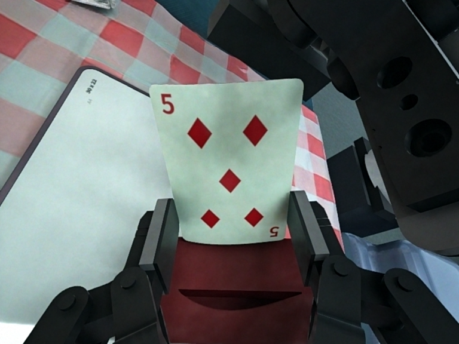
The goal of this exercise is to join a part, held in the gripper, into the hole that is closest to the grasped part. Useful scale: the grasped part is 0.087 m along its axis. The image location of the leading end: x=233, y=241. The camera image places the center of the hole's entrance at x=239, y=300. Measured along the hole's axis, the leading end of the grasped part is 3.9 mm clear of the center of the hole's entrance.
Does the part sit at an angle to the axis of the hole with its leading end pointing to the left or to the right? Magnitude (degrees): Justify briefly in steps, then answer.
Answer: Leading end at x=233, y=241
50 mm back along its center line: x=229, y=167
If it were straight, that would be at x=232, y=189
The difference has a component of 3.4 px to the left
At about 2.4 px/mm, that's 3.4 / 2.4 = 1.4 mm
Its back end leans asin(1.4 / 50) = 2° that way, so its leading end points to the right
Answer: 2° right
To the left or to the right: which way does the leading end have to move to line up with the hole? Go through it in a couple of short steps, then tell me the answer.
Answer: Leading end at x=233, y=241, hole at x=239, y=300
Gap along the axis ≈ 3.9 mm
Pushed straight in, it lands at x=233, y=244
Its miss has a component of 5.9 px to the left
Scale that way ≈ 1.91 px/mm
Offset = 5.9 / 1.91 = 3.1 mm
Answer: right
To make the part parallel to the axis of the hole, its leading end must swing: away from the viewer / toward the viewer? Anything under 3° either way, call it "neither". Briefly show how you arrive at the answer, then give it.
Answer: If it were straight, the part would be seen about 24° from end-on
It's seen about 39° from end-on
Its back end leans 39 - 24 = 15° away from the viewer, so its leading end points toward the viewer
Answer: away
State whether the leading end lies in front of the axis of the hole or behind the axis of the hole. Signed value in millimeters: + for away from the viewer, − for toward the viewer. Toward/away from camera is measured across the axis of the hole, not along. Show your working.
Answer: Leading end at x=233, y=241, hole at x=239, y=300
Gap along the axis ≈ 3.9 mm
Pushed straight in, it lands at x=233, y=244
Its miss has a component of 55.2 px away from the viewer
Scale that way ≈ 1.94 px/mm
Offset = 55.2 / 1.94 = 28.5 mm
Answer: 28.5
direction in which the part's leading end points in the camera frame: [0.04, 0.81, 0.59]
